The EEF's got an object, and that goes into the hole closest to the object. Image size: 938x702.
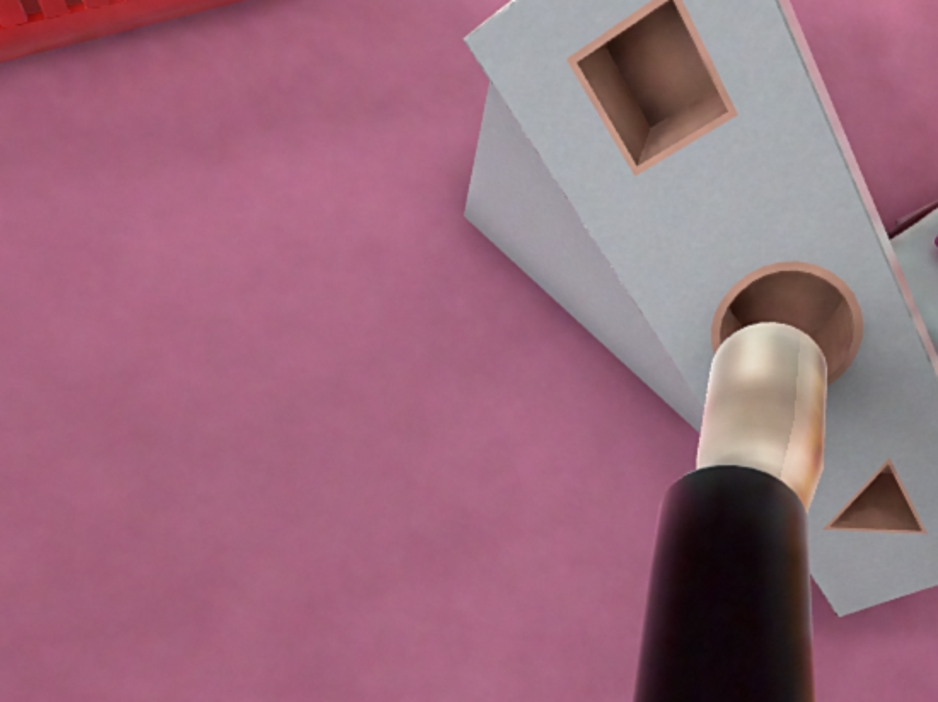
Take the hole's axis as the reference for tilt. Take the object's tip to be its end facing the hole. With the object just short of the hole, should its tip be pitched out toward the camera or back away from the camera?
Back away from the camera
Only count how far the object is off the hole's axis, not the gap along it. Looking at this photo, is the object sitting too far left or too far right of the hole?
It's sitting too far left.
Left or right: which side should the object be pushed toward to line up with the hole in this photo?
right
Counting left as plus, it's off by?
3.8 mm
